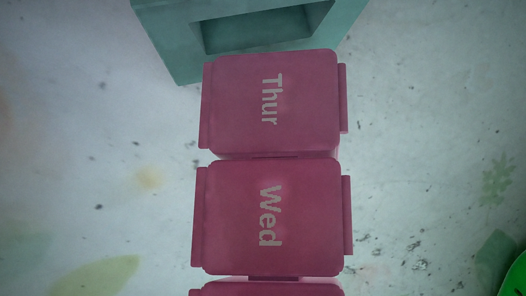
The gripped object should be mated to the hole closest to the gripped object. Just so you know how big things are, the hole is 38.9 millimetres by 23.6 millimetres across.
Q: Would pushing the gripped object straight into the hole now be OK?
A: No. Tilt the gripped object's back end 12 deg to the right and 12 deg further from the camera, pivoting on its leading end. Roll it 14 deg clockwise, as seen from its back end. Move the gripped object 2.4 mm to the left and 3.2 mm nearer to the camera. Then slide it straight in.

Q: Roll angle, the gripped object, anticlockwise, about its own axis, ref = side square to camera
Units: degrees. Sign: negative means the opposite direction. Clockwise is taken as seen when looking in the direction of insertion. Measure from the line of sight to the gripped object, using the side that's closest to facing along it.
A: 8

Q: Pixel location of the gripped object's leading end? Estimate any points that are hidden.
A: [279, 70]

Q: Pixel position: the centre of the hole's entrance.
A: [261, 30]

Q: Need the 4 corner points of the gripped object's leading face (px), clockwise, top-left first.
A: [213, 54], [335, 45], [335, 84], [235, 89]

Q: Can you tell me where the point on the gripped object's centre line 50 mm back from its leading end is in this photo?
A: [278, 247]

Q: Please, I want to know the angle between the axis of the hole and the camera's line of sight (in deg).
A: 67 deg

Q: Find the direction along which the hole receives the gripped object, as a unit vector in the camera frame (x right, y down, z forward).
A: [-0.22, -0.97, 0.06]

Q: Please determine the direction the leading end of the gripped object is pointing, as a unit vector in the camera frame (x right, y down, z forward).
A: [0.01, -0.97, 0.25]

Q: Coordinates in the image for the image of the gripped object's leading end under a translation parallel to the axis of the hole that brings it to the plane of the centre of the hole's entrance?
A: [270, 32]

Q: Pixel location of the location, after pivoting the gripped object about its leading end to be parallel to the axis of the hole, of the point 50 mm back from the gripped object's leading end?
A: [317, 240]

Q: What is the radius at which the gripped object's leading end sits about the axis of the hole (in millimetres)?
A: 4.0 mm
